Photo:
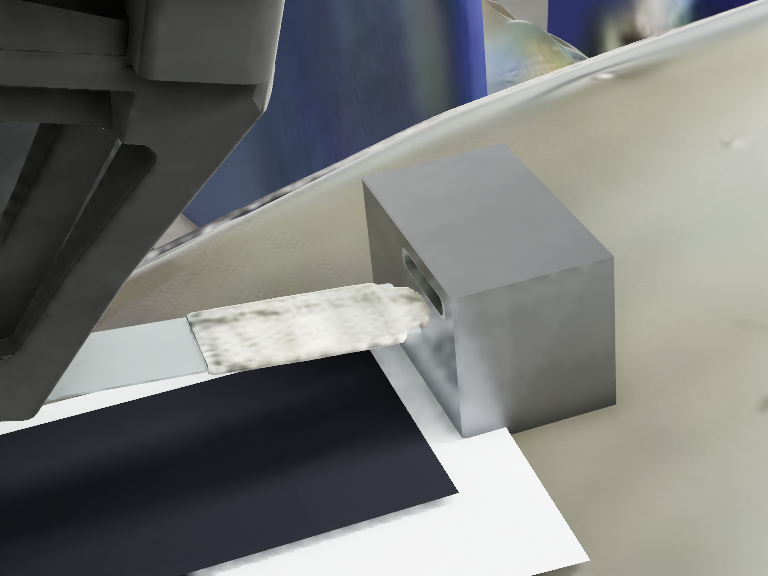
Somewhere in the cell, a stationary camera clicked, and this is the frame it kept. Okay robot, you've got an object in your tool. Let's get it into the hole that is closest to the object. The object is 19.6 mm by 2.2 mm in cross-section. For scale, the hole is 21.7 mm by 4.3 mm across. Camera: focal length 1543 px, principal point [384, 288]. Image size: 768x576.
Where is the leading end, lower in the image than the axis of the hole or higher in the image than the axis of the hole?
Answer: Lower
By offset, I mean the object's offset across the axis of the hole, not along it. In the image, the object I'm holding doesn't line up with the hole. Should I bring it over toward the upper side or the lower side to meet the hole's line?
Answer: upper
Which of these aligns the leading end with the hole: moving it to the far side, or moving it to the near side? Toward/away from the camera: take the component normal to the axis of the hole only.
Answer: Far side
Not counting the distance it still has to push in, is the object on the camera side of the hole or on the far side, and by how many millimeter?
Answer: On the camera side, 7 mm.
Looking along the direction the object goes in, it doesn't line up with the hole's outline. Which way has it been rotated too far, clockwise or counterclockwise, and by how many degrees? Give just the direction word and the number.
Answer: clockwise 3.3
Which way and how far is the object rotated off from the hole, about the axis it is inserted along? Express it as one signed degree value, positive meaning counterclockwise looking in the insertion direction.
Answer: -3.3°
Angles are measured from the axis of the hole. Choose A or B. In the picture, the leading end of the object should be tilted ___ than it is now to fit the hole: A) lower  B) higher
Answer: B
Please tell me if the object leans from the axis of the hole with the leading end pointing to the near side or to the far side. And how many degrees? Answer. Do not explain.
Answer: 3.8 degrees to the far side
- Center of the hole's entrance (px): [422, 282]
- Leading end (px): [424, 305]
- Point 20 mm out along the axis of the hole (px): [324, 308]
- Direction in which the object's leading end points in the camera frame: [0.94, -0.16, 0.29]
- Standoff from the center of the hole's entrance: 3 mm
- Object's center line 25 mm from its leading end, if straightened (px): [298, 339]
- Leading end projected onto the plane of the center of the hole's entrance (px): [437, 302]
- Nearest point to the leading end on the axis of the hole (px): [410, 285]
